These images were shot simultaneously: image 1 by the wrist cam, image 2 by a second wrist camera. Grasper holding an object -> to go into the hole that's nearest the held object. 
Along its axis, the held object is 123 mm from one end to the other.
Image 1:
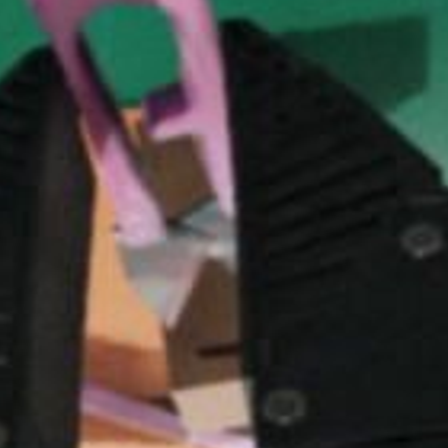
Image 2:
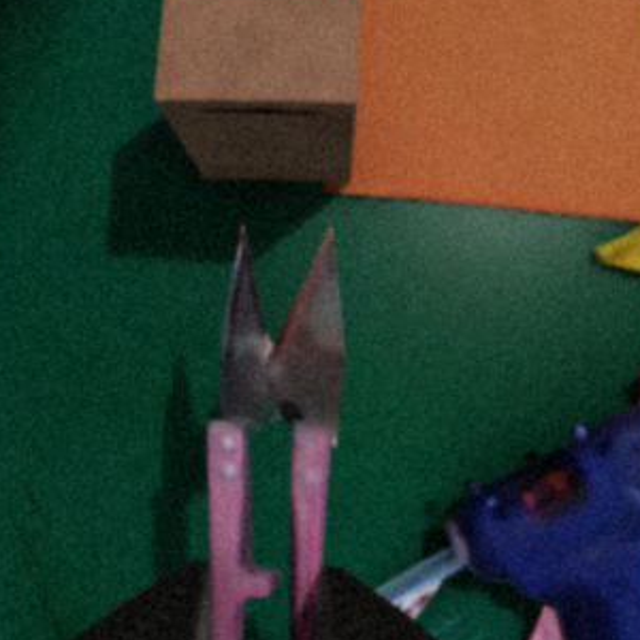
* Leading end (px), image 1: [215, 310]
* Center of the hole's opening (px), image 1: [259, 345]
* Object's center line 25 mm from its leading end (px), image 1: [197, 259]
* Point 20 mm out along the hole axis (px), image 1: [250, 311]
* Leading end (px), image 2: [286, 224]
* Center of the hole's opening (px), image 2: [261, 111]
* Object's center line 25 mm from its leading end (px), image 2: [282, 340]
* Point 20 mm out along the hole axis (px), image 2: [256, 198]
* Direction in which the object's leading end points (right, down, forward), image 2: [0.03, -1.00, 0.05]
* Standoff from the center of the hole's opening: 25.9 mm
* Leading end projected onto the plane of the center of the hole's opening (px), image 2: [291, 110]
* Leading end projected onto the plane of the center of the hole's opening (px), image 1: [230, 355]

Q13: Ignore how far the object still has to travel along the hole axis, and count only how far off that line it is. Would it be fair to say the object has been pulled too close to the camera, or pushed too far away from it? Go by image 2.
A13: pulled

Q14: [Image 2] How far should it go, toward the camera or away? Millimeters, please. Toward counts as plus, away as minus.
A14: -1.6 mm

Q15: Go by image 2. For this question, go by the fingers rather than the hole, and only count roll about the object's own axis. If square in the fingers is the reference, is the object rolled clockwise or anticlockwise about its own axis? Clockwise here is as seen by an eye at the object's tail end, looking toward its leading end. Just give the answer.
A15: Anticlockwise

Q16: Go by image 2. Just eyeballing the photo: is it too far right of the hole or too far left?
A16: It's too far right.

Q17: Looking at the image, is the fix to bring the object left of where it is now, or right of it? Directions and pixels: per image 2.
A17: The fix is to bring it left.
